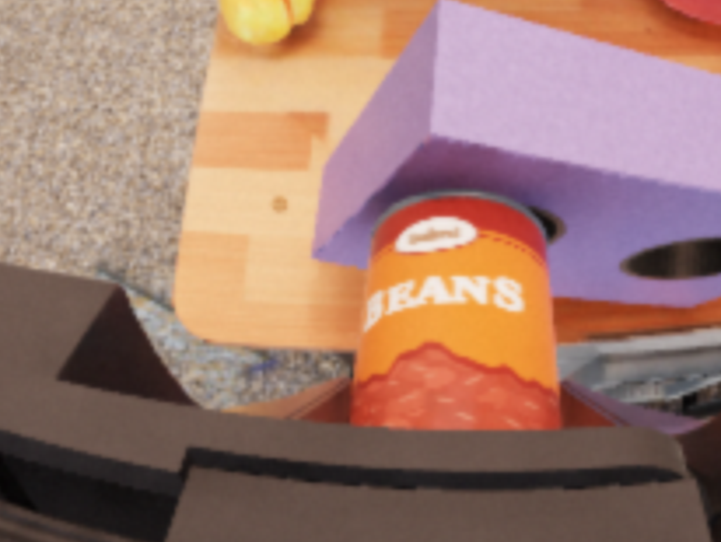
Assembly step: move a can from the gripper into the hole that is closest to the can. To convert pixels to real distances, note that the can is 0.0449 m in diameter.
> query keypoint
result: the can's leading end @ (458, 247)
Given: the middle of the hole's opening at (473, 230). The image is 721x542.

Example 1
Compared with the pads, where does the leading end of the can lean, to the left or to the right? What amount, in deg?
0°
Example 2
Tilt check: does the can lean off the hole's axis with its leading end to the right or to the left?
Left
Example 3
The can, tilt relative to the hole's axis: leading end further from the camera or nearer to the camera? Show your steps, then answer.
If it were straight, the can would be seen about 73° from end-on
It's seen about 51° from end-on
Its back end leans 73 - 51 = 22° nearer to the camera, so its leading end points further from the camera
=> Further
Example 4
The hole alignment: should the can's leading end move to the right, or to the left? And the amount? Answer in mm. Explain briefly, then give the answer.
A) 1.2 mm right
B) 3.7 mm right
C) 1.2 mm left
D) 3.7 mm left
Leading end at (458, 247), hole at (473, 230)
Gap along the axis ≈ 9.8 mm
Pushed straight in, it lands at (460, 211)
Its miss has a component of 13.7 px to the left
Scale that way ≈ 3.73 px/mm
Offset = 13.7 / 3.73 = 3.7 mm
=> B
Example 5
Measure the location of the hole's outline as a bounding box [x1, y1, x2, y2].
[390, 201, 557, 253]
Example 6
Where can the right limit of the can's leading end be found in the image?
(546, 248)
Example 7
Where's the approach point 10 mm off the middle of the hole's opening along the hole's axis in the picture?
(471, 264)
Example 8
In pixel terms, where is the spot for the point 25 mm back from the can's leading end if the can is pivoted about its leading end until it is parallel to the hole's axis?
(453, 343)
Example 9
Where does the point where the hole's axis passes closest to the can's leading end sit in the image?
(471, 263)
